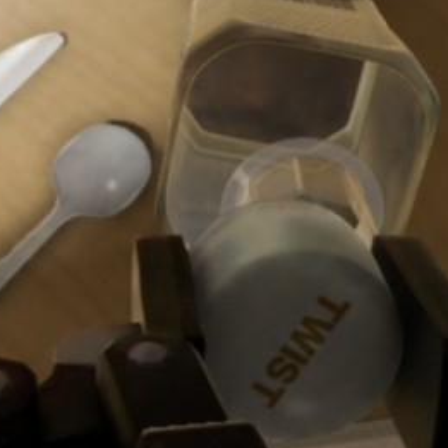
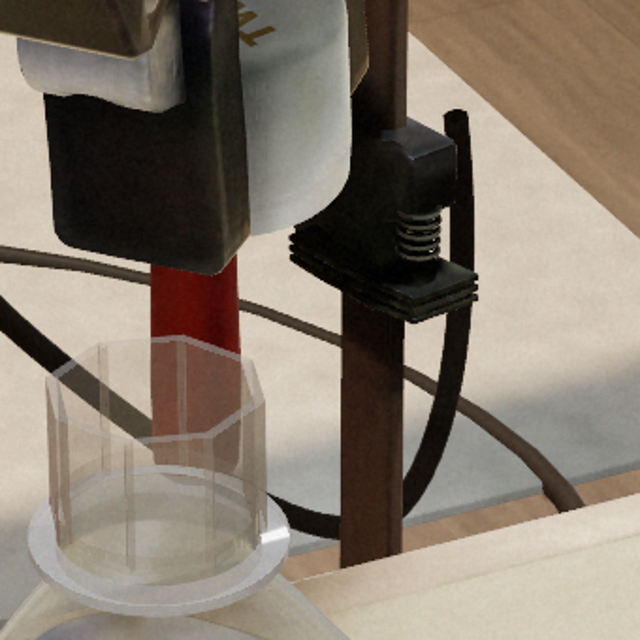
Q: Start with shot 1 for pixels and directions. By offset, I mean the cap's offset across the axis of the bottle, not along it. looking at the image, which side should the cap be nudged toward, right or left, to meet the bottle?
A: right

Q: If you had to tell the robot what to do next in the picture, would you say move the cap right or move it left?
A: I'd say move it right.

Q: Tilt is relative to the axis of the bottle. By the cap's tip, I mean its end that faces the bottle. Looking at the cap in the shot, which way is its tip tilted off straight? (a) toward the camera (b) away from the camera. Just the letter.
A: b

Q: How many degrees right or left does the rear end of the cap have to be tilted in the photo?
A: 6.4° left.

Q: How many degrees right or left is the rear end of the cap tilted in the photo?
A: 6.4° right.

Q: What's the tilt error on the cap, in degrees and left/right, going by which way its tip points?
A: 6.4° left

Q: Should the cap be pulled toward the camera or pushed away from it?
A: pushed

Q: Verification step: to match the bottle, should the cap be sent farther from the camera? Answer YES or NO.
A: YES
